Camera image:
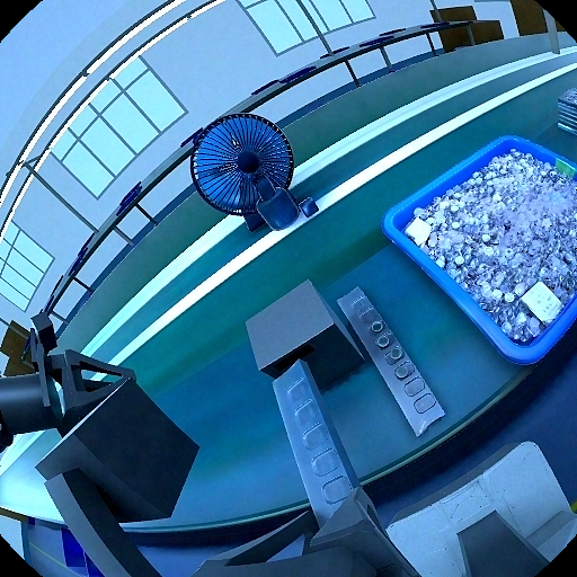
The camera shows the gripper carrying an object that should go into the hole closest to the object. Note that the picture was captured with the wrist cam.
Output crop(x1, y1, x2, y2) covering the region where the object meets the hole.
crop(160, 300, 400, 540)
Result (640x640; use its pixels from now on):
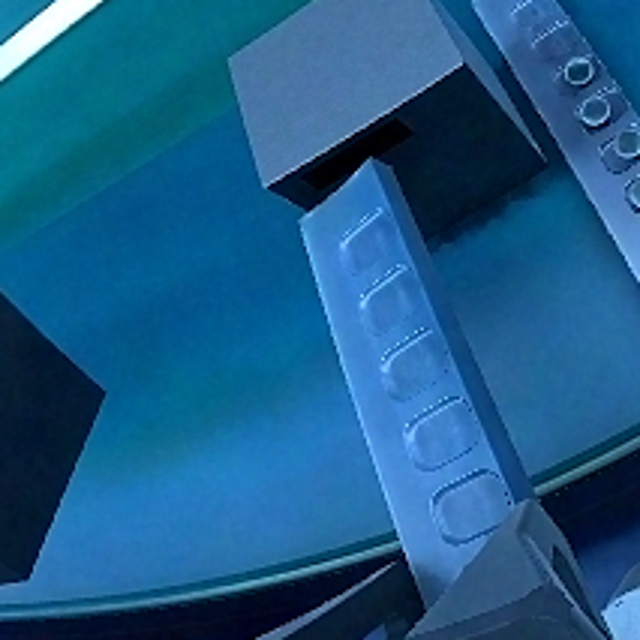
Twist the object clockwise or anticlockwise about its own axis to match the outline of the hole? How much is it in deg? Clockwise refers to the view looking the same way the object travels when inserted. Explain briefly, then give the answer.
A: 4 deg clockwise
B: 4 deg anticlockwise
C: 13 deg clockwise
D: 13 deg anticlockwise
Across its leading end, its midline runs from (308, 223) to (381, 160)
Matched to the hole, that would run from (300, 220) to (388, 165)
So it's rolled about 13° anticlockwise
So: C
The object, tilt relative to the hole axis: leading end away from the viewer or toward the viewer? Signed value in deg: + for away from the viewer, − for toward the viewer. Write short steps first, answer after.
If it were straight, the object would be seen about 61° from end-on
It's seen about 53° from end-on
Its rear end leans 61 - 53 = 8° toward the viewer, so its leading end points away from the viewer
So: +8
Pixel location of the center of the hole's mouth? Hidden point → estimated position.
(356, 155)
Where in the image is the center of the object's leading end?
(343, 193)
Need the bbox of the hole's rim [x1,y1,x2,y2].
[298, 117, 414, 190]
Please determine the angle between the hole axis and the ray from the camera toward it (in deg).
59 deg
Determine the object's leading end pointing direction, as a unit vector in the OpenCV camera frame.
[-0.26, -0.53, 0.80]
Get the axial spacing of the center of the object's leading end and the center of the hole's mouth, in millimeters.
11.1 mm
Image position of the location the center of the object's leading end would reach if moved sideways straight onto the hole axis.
(367, 184)
